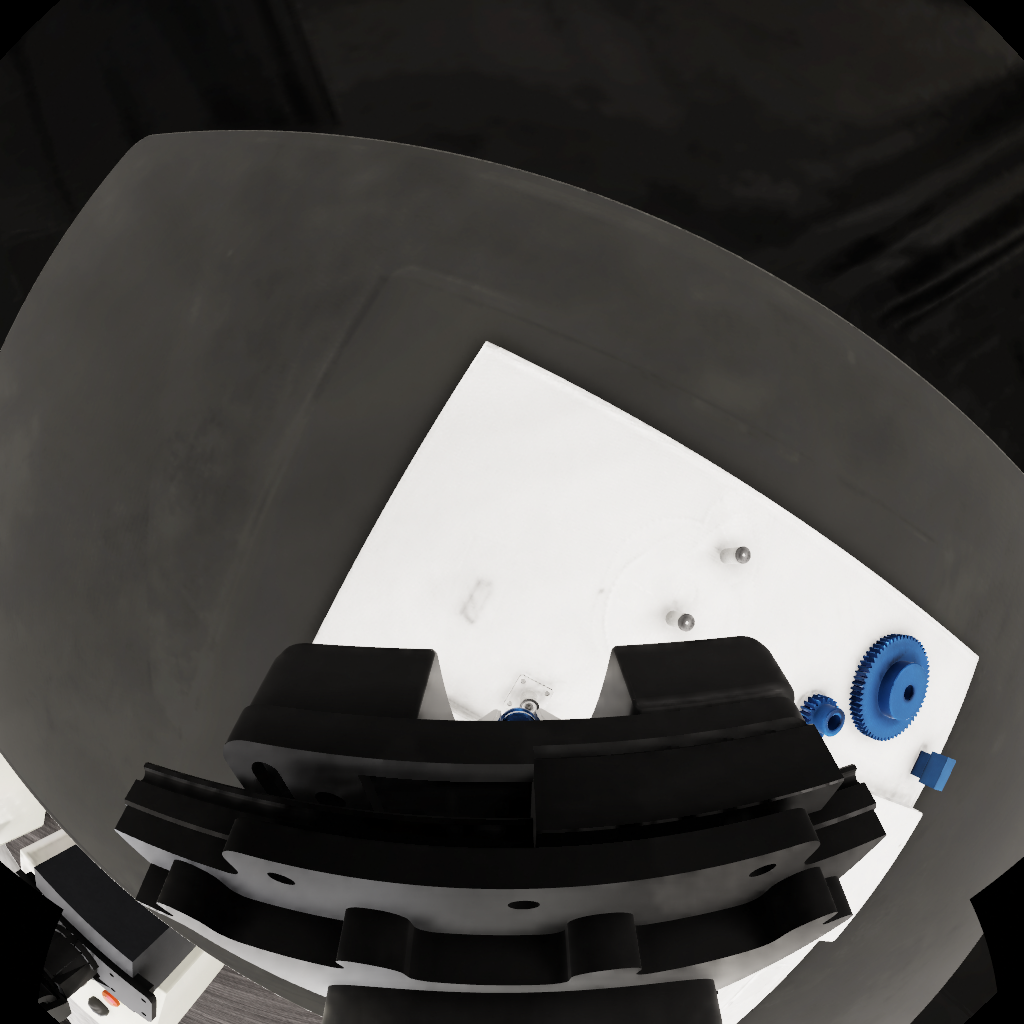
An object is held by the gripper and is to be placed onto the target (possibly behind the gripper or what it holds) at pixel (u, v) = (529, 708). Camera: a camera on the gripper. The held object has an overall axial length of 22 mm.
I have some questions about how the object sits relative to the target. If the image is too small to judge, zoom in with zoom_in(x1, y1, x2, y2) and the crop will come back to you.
zoom_in(460, 660, 560, 760)
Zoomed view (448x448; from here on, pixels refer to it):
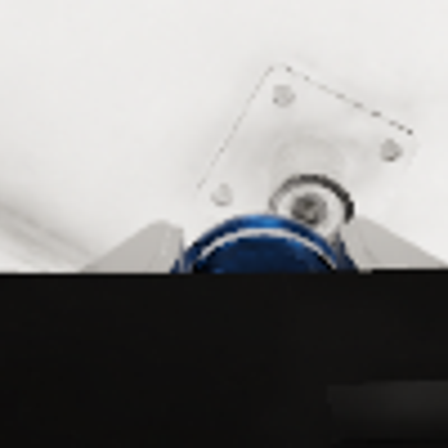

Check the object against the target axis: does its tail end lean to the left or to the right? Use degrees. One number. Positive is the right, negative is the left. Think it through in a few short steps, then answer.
Leading end at (261, 297)
10 mm back along its center line: (262, 312)
If it were straight, that would be at (261, 339)
The difference has a component of 2.2 px to the right
At about 13.13 px/mm, that's 2.2 / 13.13 = 0.2 mm
Its tail end leans asin(0.2 / 10) = 1° that way, so its leading end points to the left
So: 1

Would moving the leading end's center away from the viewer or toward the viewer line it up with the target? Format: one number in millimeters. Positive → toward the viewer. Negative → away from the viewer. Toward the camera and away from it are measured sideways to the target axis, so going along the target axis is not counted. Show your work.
Leading end at (261, 297), target at (310, 217)
Gap along the axis ≈ 28.9 mm
Pushed straight on, it lands at (260, 197)
Its miss has a component of 22.2 px toward the viewer
Scale that way ≈ 9.88 px/mm
Offset = 22.2 / 9.88 = 2.2 mm
So: -2.2

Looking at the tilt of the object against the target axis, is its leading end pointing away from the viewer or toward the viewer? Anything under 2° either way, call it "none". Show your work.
If it were straight, the object would be seen about 19° from end-on
It's seen about 7° from end-on
Its tail end leans 19 - 7 = 12° toward the viewer, so its leading end points away from the viewer
So: Away
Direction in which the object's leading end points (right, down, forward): [0.00, 0.33, 0.95]
